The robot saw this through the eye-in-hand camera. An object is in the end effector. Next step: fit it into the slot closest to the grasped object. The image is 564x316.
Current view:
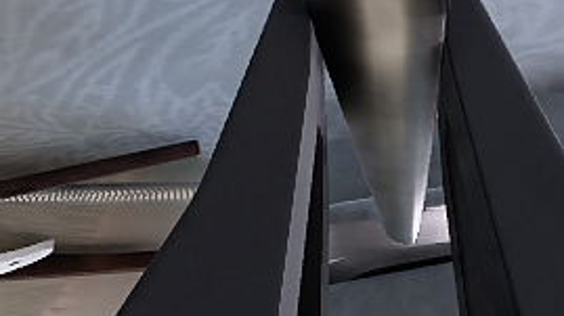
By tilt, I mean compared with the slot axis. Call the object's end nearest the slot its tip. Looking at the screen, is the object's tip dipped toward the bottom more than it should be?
No

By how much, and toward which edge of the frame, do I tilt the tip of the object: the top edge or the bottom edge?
4° toward the bottom edge

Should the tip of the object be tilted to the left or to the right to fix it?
The tip should be tilted to the right.

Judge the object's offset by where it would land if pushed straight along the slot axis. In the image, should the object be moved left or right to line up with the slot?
Left

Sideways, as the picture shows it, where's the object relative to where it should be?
Too far right

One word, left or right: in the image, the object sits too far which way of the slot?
right
